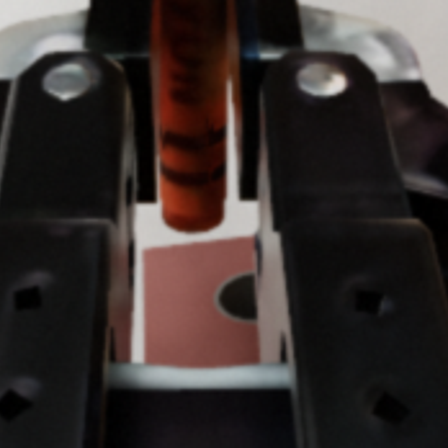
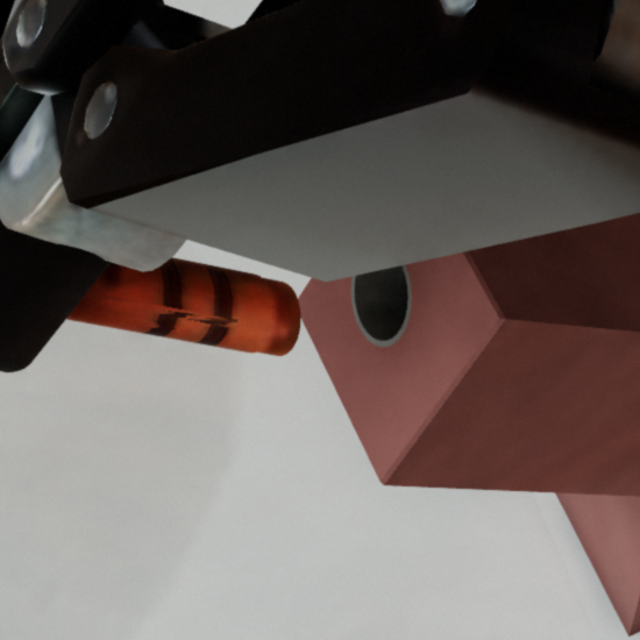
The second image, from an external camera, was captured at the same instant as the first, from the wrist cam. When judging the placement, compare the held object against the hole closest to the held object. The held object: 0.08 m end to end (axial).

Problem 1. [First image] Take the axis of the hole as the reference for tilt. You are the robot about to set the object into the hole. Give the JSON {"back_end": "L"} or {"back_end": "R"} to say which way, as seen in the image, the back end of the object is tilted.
{"back_end": "R"}
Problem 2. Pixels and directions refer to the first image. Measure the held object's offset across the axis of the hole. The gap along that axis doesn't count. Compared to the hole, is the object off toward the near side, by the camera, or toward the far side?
Toward the near side, 1.7 mm.
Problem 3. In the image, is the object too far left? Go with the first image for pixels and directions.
Yes
